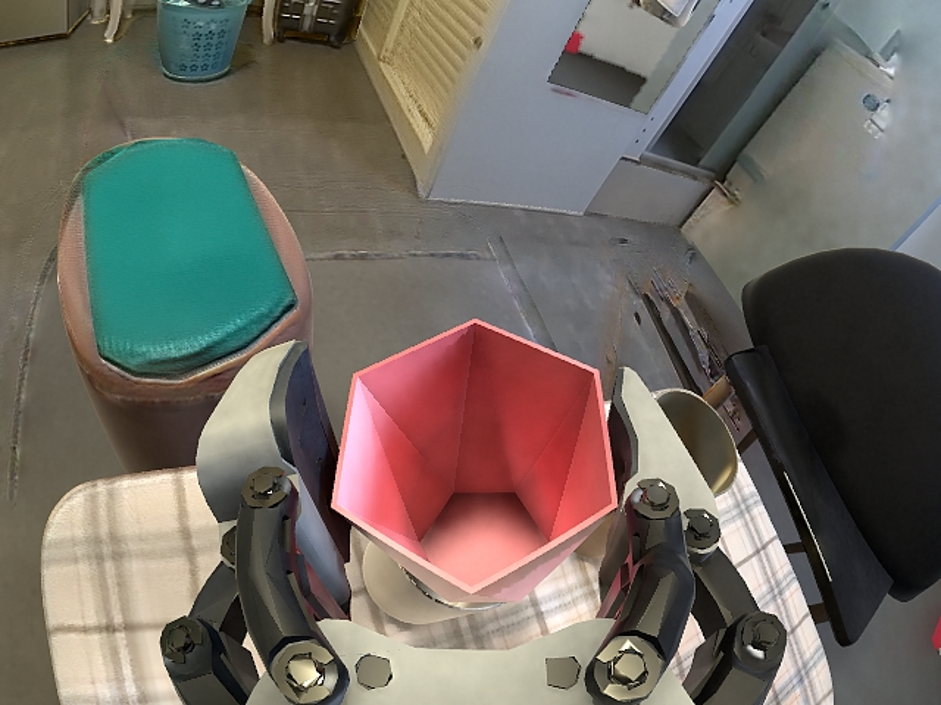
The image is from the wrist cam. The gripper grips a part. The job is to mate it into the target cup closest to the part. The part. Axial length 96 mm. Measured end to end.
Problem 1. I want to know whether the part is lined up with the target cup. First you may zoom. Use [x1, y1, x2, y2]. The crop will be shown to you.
[180, 185, 700, 705]
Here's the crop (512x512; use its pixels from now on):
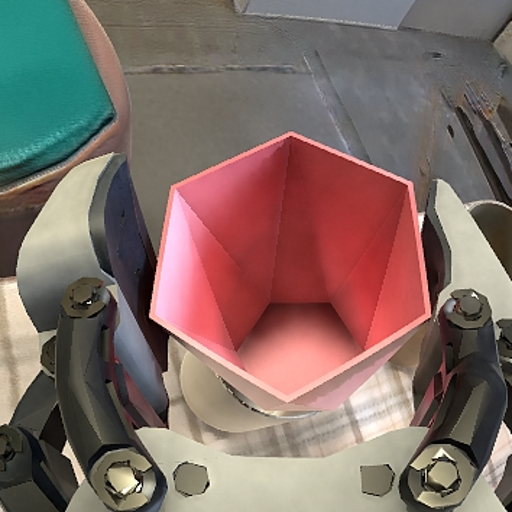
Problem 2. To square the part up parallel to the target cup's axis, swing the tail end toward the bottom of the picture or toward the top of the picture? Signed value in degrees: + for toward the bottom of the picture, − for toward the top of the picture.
1
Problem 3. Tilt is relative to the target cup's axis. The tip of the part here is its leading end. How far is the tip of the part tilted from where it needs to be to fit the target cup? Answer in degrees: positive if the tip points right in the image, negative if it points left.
+24°
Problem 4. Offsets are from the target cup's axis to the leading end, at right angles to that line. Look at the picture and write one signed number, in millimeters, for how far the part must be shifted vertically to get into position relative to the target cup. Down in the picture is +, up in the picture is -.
-11.2 mm
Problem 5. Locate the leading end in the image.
(299, 355)
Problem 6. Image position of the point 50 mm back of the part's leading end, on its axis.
(295, 314)
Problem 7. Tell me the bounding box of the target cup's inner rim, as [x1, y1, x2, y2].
[209, 271, 353, 417]
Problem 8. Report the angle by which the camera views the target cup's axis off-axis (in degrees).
26 degrees
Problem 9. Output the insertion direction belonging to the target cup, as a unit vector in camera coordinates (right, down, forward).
[-0.36, 0.57, 0.74]
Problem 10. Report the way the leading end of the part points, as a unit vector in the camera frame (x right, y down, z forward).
[0.05, 0.61, 0.79]
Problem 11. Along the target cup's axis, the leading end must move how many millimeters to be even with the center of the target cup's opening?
18.6 mm
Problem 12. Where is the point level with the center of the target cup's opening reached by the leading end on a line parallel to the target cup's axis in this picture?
(283, 364)
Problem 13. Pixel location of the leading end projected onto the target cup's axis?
(300, 330)
